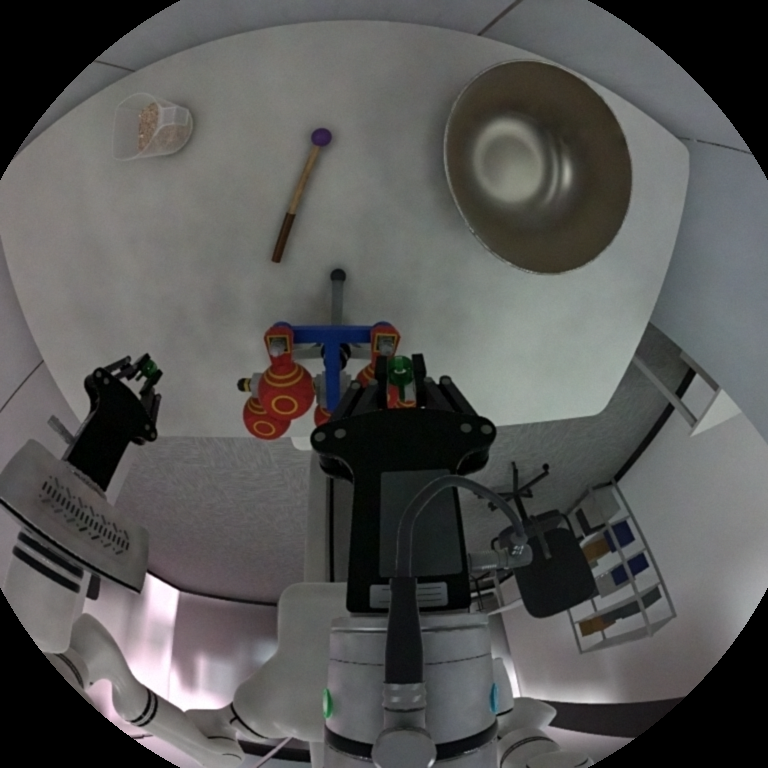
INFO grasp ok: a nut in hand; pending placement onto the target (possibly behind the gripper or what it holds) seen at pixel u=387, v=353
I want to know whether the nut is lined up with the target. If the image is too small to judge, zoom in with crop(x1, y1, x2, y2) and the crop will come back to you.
crop(350, 320, 450, 420)
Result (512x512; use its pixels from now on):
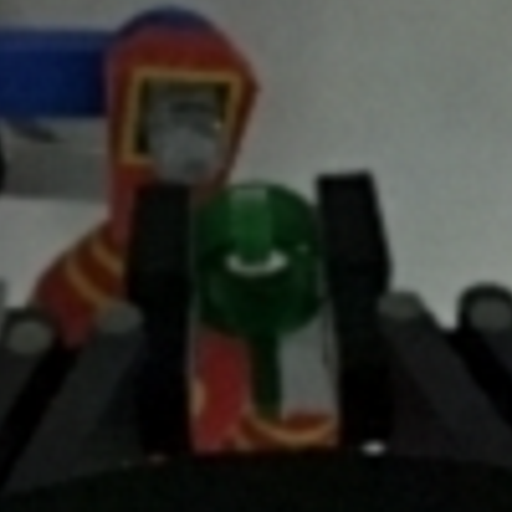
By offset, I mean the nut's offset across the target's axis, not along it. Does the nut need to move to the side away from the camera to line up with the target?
Yes
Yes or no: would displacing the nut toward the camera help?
No
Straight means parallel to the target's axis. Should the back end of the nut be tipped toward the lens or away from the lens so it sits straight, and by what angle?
Toward the lens, 5°
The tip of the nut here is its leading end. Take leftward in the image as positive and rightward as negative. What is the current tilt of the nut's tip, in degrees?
-5°
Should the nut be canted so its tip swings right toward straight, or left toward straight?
Left
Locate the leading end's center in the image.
(253, 232)
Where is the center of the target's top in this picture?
(194, 173)
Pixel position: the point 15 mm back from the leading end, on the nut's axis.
(260, 315)
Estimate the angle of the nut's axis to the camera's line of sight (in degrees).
42°
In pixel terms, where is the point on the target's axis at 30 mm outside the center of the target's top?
(219, 306)
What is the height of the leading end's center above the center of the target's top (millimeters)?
18.8 mm
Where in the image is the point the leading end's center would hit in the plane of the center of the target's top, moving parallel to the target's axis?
(234, 154)
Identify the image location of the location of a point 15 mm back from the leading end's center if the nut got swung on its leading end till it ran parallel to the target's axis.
(270, 304)
